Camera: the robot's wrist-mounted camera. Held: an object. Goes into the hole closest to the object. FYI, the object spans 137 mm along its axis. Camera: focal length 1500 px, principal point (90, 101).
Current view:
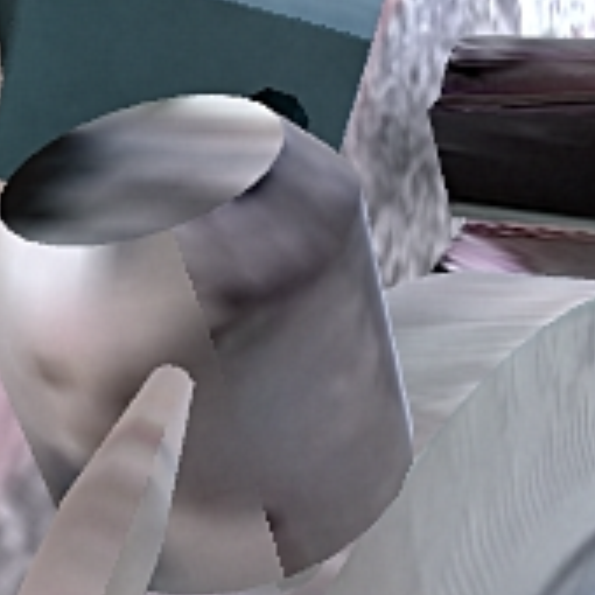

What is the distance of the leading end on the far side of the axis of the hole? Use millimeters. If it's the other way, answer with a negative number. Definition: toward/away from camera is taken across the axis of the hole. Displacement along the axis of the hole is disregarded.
-2.7
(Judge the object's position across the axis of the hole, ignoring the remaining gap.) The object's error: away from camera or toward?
Toward the camera.
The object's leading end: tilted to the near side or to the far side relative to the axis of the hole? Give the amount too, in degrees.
Near side, 4 degrees
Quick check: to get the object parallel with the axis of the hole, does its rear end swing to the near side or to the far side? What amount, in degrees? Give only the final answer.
Near side, 4 degrees
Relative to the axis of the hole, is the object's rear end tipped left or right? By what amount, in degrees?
Left, 1 degree
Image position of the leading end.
(172, 383)
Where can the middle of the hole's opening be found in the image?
(272, 122)
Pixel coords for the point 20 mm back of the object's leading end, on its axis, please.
(110, 529)
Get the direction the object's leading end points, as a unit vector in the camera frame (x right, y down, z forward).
[0.29, -0.41, 0.87]
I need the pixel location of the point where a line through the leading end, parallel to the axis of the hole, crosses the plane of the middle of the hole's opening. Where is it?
(281, 106)
